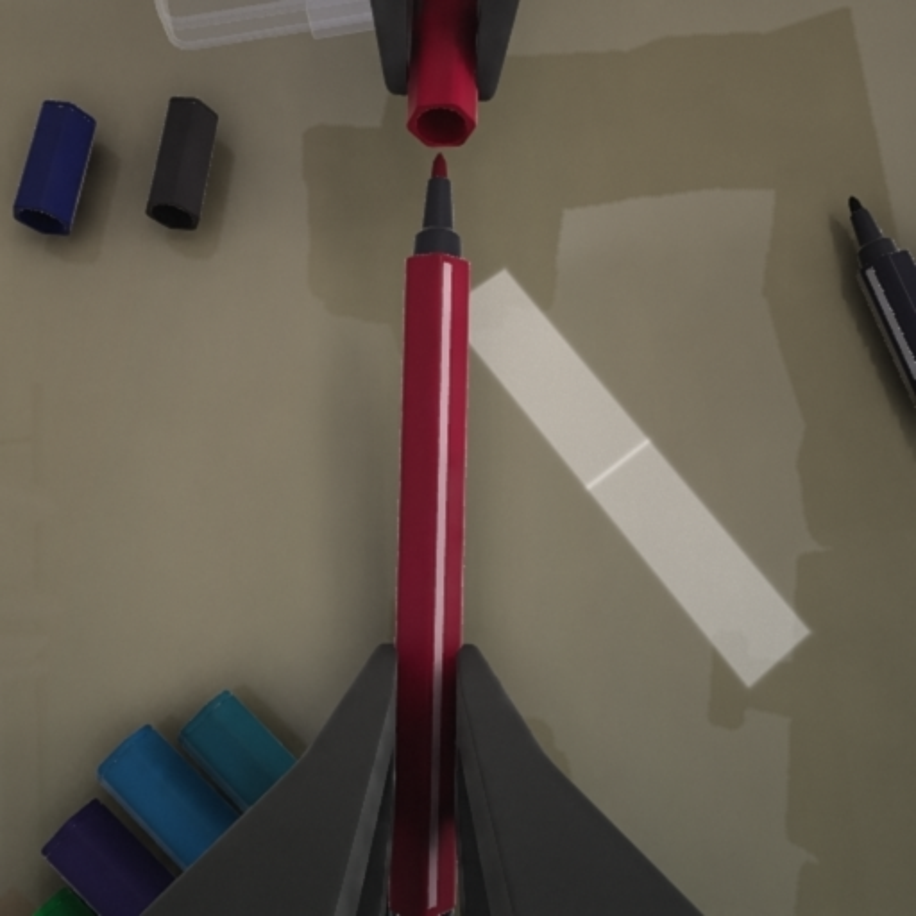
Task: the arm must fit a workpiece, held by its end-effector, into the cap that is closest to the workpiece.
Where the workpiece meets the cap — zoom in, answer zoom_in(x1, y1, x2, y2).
zoom_in(280, 10, 660, 390)
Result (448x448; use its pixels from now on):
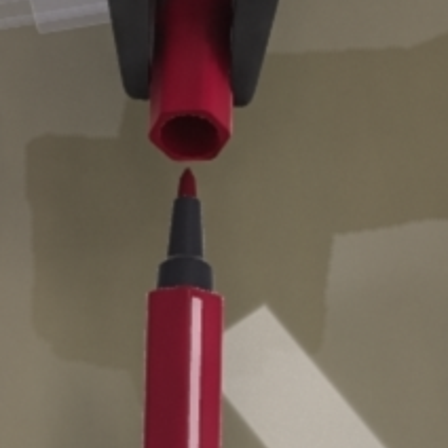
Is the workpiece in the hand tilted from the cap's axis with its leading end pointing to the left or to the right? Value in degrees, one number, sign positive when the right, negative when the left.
-1
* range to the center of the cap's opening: 12.2 cm
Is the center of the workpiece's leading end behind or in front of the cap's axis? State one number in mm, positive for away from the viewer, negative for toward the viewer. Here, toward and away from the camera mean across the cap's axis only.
-3.9
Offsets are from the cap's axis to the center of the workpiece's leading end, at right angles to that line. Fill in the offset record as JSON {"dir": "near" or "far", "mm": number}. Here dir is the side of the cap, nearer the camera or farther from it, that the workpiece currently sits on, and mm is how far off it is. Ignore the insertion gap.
{"dir": "near", "mm": 3.9}
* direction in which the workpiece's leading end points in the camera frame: [0.02, -1.00, 0.03]
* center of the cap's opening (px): (189, 137)
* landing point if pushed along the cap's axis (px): (189, 117)
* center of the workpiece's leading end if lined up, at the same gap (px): (187, 186)
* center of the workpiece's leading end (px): (187, 167)
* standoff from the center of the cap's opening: 7.7 mm
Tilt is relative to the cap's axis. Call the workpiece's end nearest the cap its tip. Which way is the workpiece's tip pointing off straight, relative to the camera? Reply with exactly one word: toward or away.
toward
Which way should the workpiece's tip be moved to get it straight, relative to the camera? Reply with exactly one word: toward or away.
away
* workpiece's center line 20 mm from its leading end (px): (184, 317)
